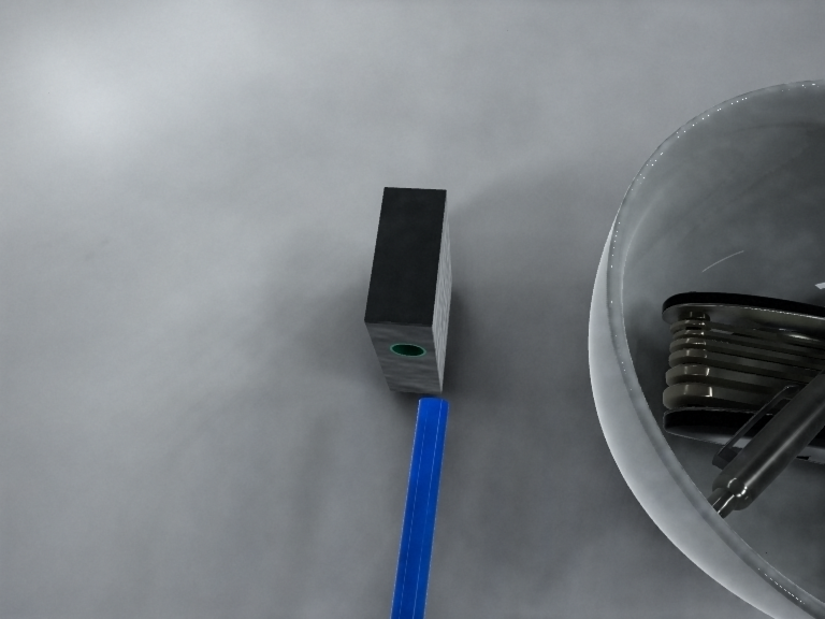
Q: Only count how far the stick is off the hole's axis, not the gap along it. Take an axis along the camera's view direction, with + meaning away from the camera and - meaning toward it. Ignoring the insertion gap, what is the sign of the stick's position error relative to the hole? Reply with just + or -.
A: -

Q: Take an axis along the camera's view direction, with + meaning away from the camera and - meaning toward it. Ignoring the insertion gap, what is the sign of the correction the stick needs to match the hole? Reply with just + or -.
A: +

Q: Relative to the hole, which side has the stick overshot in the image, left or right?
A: Right

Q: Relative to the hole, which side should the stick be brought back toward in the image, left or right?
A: Left
